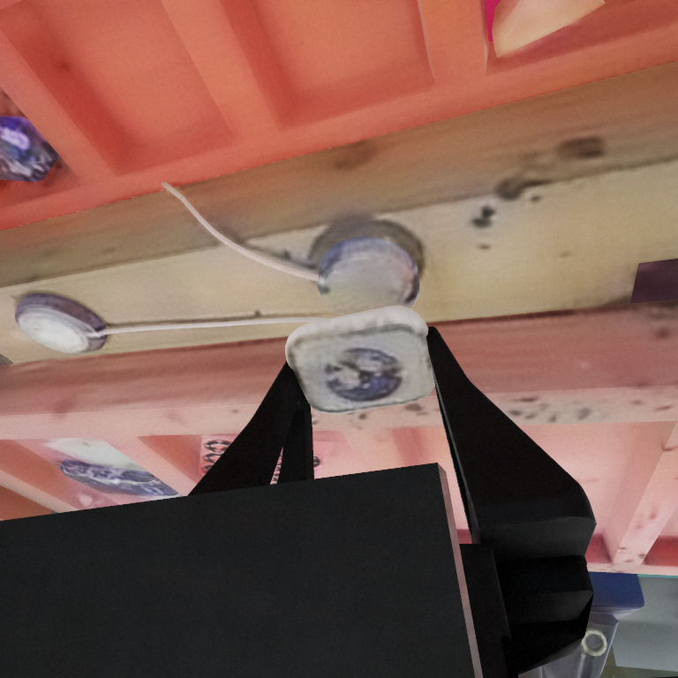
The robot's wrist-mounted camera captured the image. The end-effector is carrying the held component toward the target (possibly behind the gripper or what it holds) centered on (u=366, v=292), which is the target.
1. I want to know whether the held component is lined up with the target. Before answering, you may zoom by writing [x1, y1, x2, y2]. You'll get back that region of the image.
[250, 210, 460, 420]
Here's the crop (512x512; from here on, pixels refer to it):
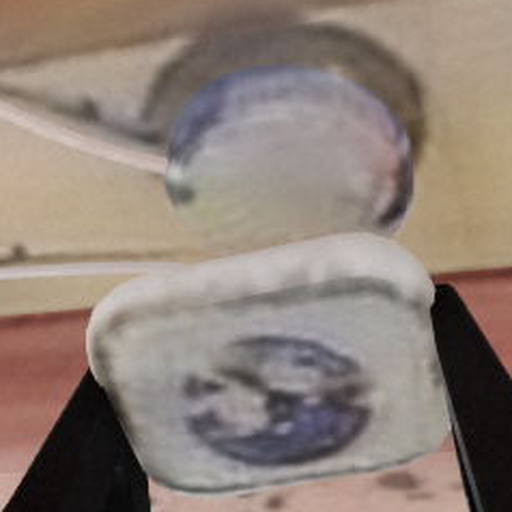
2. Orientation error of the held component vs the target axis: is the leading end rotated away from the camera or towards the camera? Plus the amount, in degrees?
10.4° away
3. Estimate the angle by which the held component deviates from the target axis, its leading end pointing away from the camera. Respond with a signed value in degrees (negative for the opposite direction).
10.4
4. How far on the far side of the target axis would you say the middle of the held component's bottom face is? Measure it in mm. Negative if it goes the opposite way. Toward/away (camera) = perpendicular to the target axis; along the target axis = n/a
9.0
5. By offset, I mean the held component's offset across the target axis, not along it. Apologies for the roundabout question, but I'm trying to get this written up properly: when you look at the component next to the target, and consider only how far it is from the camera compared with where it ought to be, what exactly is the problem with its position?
It's too far from the camera
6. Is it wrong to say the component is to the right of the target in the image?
No
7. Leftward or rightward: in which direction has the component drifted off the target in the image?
Rightward
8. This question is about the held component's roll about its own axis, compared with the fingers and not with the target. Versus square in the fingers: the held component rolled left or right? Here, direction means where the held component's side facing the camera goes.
Left
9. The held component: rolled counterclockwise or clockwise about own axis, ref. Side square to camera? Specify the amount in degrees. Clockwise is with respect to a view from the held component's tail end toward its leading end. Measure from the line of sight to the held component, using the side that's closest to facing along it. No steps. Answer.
13.2° counterclockwise
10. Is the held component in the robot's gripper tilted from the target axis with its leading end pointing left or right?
Left
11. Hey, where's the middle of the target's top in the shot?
[284, 200]
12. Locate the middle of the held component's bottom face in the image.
[274, 346]
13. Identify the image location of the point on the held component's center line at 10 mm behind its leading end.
[275, 398]
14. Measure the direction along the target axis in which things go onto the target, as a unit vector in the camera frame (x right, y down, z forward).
[0.11, -0.79, 0.60]
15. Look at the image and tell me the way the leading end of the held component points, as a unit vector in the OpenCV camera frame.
[0.02, -0.68, 0.74]
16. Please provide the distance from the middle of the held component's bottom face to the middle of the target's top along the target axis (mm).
18.9
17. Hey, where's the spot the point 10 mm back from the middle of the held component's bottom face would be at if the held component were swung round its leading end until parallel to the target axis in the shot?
[268, 406]
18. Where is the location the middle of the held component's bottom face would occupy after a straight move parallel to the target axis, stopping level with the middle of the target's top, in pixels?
[284, 242]
